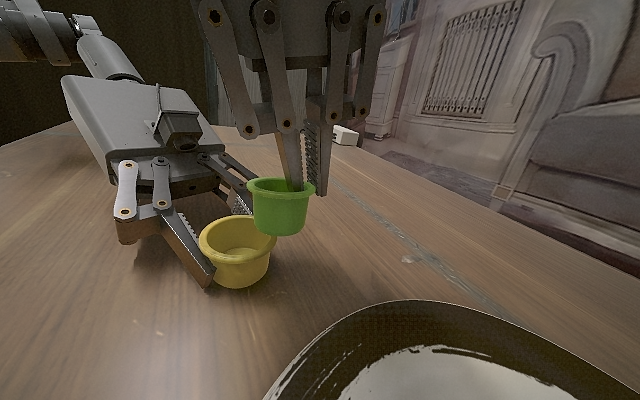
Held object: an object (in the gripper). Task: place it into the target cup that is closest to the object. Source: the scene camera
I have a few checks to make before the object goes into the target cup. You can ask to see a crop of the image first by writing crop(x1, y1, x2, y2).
crop(170, 120, 390, 340)
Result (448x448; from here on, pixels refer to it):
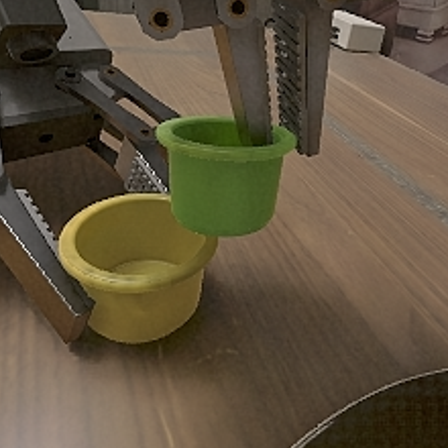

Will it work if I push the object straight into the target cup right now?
No. Swing the object's upper end 9° toward the viewer, pivoting on its bottom. Move the object 0.029 m to the left and 0.004 m toward the viewer. Then slide it straight in.
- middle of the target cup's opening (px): (143, 231)
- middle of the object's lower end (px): (223, 215)
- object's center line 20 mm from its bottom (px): (226, 167)
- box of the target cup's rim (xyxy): [73, 197, 206, 273]
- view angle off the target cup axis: 53°
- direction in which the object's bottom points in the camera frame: [-0.11, 0.95, 0.30]
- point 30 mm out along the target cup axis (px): (143, 159)
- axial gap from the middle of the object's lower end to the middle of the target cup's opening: 0.005 m
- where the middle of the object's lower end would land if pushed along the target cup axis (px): (222, 224)
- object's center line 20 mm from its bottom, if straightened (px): (228, 170)
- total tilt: 9°
